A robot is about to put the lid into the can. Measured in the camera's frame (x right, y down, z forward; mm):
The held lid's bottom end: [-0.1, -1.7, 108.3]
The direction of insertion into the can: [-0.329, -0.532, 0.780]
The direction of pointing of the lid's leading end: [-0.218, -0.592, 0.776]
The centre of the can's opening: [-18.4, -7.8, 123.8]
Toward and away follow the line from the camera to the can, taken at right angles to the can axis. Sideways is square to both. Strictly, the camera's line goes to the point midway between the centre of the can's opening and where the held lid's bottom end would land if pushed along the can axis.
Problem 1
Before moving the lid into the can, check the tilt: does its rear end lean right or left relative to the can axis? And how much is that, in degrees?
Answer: 7 degrees left

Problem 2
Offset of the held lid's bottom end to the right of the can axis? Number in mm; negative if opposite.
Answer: +12.5

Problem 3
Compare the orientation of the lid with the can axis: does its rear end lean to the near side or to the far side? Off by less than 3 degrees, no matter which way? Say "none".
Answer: none
